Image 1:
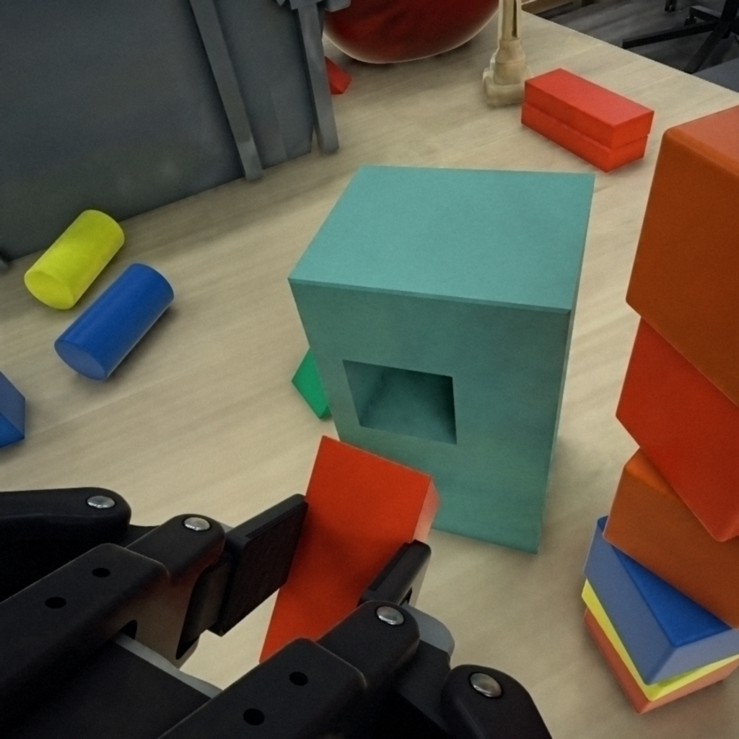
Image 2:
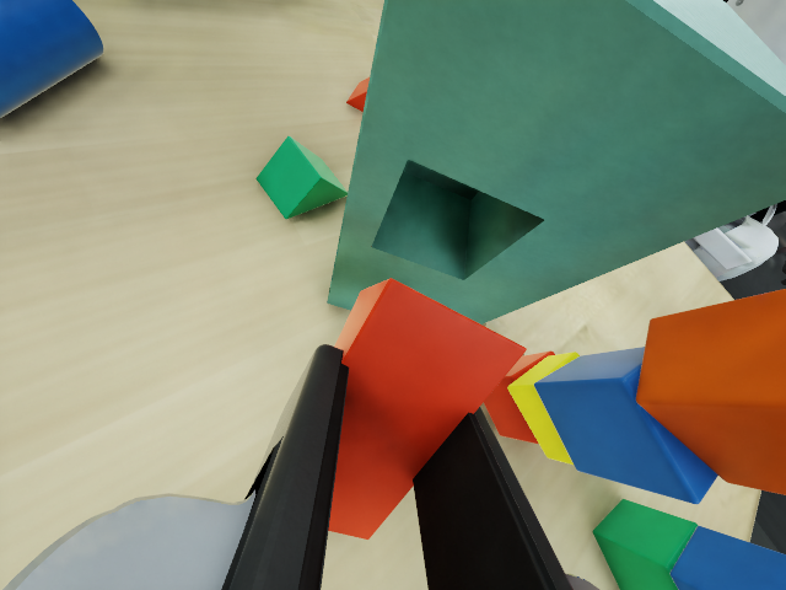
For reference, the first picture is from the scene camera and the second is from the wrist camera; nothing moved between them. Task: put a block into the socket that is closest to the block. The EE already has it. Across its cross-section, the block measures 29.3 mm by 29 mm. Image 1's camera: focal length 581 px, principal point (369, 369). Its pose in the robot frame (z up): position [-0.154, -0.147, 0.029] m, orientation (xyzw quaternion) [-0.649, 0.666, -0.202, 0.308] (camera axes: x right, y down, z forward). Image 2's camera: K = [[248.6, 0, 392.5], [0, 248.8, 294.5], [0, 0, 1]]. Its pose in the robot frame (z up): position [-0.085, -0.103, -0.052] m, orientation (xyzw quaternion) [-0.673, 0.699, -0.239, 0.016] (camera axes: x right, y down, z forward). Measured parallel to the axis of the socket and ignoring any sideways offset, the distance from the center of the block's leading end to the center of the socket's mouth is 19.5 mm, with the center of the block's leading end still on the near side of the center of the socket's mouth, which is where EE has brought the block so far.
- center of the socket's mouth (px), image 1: (401, 403)
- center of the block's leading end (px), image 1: (384, 469)
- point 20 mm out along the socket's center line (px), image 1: (378, 462)
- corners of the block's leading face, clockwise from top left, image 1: (322, 434), (431, 476), (440, 501), (347, 464)
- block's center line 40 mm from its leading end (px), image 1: (320, 620)
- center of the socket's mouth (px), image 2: (443, 235)
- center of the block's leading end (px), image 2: (429, 313)
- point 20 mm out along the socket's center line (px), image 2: (432, 309)
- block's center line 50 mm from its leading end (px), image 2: (331, 549)
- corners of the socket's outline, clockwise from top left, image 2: (407, 159), (545, 219), (463, 280), (371, 247)
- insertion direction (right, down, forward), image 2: [0.20, -0.88, 0.42]
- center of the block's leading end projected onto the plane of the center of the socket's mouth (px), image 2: (439, 245)
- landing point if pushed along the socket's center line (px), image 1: (406, 412)
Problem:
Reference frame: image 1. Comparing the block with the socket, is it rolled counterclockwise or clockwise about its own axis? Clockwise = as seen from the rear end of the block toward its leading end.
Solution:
clockwise
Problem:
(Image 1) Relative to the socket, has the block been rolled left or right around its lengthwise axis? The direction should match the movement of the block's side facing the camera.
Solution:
right
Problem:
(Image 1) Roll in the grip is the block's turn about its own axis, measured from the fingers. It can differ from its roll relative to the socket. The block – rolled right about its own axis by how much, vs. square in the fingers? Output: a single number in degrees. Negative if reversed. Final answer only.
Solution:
-1
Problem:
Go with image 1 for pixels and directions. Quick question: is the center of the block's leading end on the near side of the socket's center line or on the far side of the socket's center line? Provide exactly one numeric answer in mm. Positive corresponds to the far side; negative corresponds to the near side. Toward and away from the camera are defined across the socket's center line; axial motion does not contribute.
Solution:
3.3
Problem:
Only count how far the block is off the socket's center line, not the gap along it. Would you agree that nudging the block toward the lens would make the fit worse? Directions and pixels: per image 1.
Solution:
No
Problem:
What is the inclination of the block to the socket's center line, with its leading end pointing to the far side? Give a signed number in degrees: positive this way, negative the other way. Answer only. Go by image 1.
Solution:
-19
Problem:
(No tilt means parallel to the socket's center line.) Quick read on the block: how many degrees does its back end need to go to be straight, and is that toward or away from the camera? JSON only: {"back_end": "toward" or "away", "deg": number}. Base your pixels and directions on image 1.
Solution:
{"back_end": "toward", "deg": 19}
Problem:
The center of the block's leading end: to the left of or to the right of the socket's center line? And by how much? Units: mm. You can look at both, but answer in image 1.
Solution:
right, 2.0 mm
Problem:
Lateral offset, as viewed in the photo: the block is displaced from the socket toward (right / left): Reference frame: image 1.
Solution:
Right
